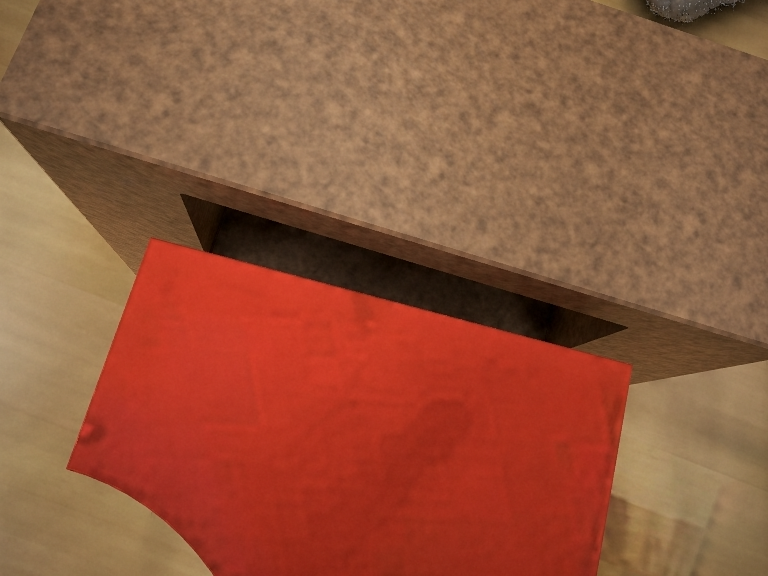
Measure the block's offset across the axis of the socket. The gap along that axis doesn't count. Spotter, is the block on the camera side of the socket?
Yes

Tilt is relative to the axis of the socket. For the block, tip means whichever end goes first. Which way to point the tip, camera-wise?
Away from the camera.
